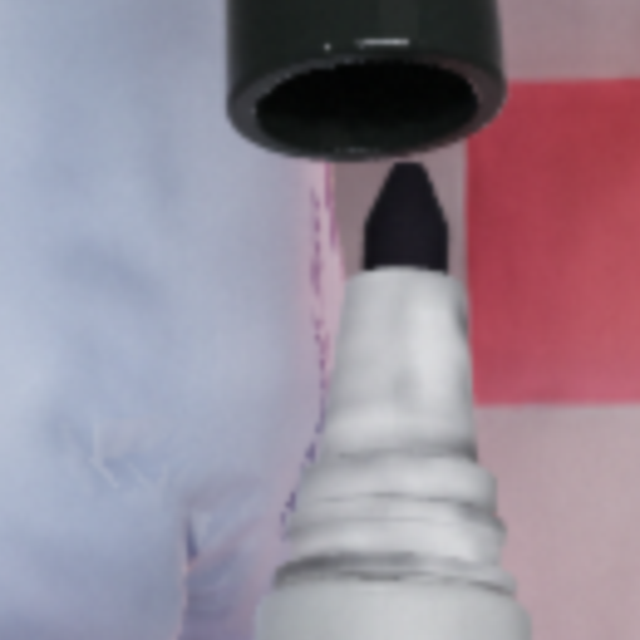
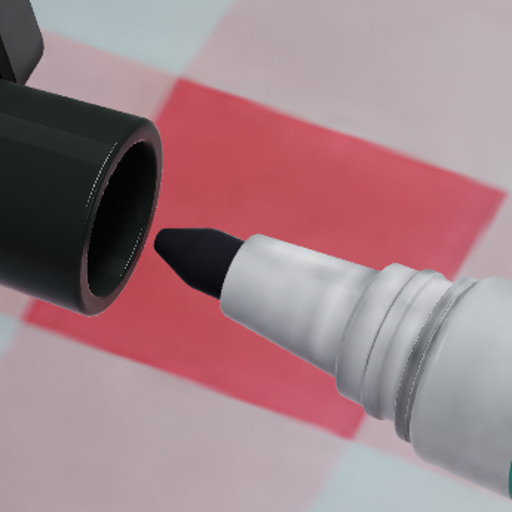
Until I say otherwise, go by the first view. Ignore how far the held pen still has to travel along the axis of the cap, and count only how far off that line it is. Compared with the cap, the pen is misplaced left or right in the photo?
Right
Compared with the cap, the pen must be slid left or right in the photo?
Left
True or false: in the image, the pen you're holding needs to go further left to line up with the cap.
True
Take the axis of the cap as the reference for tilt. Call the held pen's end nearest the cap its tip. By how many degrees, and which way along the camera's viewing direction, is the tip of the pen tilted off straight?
2° toward the camera
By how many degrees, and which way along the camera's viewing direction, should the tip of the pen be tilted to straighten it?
2° away from the camera
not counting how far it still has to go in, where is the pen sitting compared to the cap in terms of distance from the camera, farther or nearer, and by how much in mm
farther, 4.3 mm
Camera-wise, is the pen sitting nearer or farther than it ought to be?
farther
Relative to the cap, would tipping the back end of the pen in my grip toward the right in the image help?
Yes
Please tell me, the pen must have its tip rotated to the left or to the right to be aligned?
To the left.
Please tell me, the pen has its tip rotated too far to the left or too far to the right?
Too far to the right.
